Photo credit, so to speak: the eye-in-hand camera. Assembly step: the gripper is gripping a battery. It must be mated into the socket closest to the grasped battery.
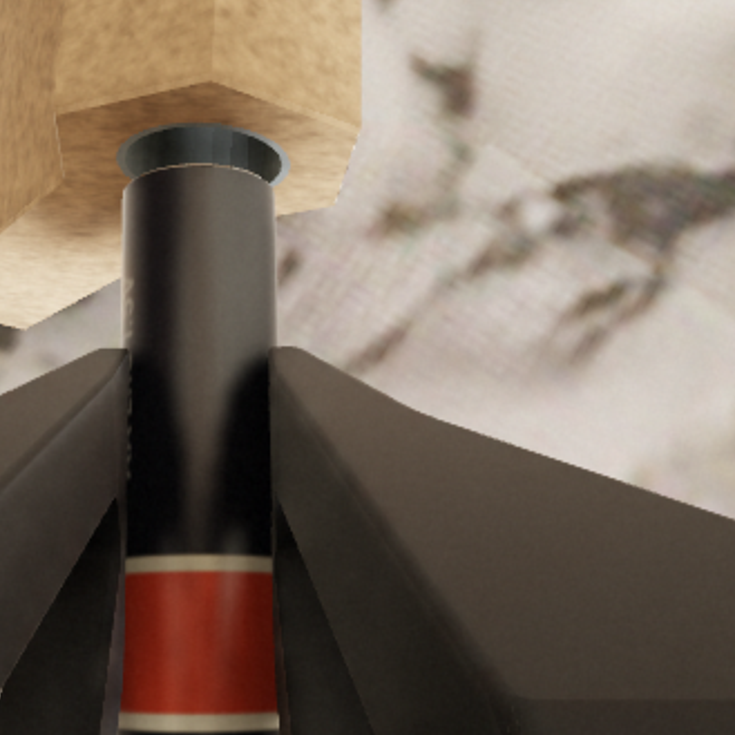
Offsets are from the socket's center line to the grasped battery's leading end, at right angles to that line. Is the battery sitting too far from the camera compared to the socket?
No
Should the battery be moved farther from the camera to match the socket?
Yes
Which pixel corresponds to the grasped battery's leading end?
[198, 190]
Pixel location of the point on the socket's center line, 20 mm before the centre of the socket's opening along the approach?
[192, 359]
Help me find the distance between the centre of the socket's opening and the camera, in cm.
12.0 cm
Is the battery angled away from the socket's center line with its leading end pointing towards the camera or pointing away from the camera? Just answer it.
Towards
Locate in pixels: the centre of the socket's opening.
[203, 163]
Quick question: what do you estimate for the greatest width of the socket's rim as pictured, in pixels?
158
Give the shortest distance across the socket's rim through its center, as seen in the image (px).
70
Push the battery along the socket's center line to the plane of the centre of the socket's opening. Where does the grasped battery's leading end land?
[201, 140]
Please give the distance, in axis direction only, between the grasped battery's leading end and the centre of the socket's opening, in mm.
5.1
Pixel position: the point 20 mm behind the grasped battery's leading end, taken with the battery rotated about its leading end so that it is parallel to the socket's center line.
[186, 399]
